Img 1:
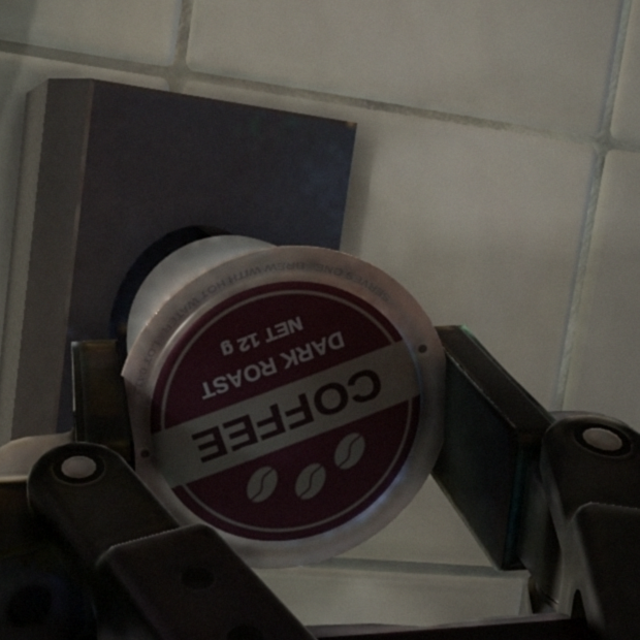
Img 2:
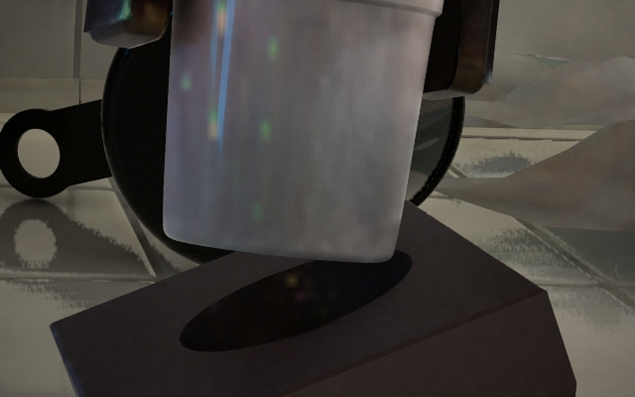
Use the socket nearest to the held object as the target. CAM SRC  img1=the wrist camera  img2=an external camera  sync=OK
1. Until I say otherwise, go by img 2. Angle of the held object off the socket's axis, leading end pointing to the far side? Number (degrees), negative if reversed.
-10
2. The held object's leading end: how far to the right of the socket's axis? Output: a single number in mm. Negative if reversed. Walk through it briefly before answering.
Leading end at (277, 249), socket at (295, 298)
Gap along the axis ≈ 8.9 mm
Pushed straight in, it lands at (295, 300)
Its miss has a component of 0.8 px left
Scale that way ≈ 6.17 px/mm
Offset = 0.8 / 6.17 = 0.1 mm
So: -0.1
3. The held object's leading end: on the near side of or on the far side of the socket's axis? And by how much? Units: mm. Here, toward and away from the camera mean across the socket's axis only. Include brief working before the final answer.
Img 2: leading end at (277, 249), socket at (295, 298)
Img 1: leading end at (223, 330), socket at (193, 325)
Let g be the gap along the axis, d the offset away from img 2's camera, and s the offset to the right in img 2
s ≈ -0.1 mm
In img 2 it looks 8.4 mm out along the axis: 0.96 g + 0.26 d = 8.4
In img 1 it looks -0.9 mm across the axis (down is positive): 0.99 d + 0.11 s = -0.9
Solving: g = 9.0 mm, d = -0.9 mm
So: Near side, 0.9 mm
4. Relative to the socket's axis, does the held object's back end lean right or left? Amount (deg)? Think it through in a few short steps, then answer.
Leading end at (277, 249)
30 mm back along its center line: (298, 64)
If it were straight, that would be at (215, 76)
The difference has a component of 82.1 px right
At about 6.28 px/mm, that's 82.1 / 6.28 = 13.1 mm
Its back end leans asin(13.1 / 30) = 26° that way, so its leading end points left
So: Right, 26°
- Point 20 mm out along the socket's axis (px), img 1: (260, 347)
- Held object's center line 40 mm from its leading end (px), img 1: (276, 401)
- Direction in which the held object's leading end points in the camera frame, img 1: [-0.10, -0.24, 0.97]
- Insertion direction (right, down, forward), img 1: [-0.55, -0.17, 0.82]
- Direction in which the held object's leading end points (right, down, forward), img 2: [-0.11, 0.99, 0.03]
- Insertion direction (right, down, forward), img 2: [0.32, 0.92, 0.22]
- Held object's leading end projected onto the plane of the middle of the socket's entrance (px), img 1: (194, 321)
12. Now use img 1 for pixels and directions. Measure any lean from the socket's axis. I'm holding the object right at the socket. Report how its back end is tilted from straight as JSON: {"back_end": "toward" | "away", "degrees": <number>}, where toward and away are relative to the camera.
{"back_end": "toward", "degrees": 25}
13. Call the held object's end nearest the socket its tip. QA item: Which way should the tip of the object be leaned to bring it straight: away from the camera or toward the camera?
The tip should be leaned 25° toward the camera.
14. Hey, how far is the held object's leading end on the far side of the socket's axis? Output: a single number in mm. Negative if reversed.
0.0
